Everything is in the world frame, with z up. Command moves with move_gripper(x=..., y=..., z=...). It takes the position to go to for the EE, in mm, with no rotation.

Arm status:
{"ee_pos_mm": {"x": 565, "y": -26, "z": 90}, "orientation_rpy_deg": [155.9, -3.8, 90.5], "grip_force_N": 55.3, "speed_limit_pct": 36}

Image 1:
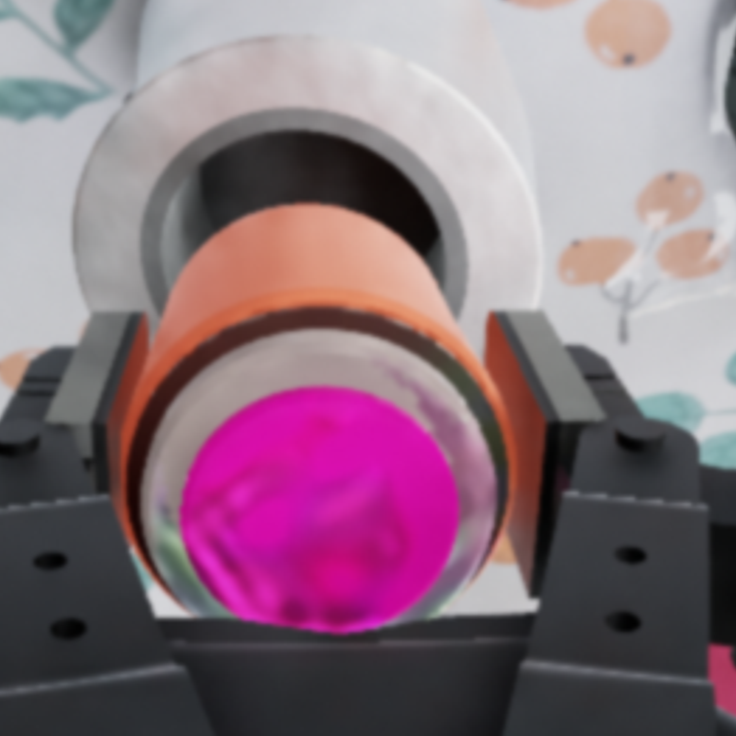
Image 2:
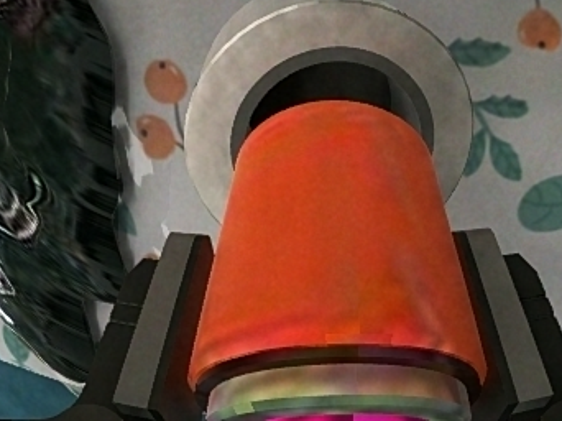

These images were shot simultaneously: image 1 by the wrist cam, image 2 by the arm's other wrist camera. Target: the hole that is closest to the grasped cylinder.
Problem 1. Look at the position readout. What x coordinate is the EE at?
565 mm
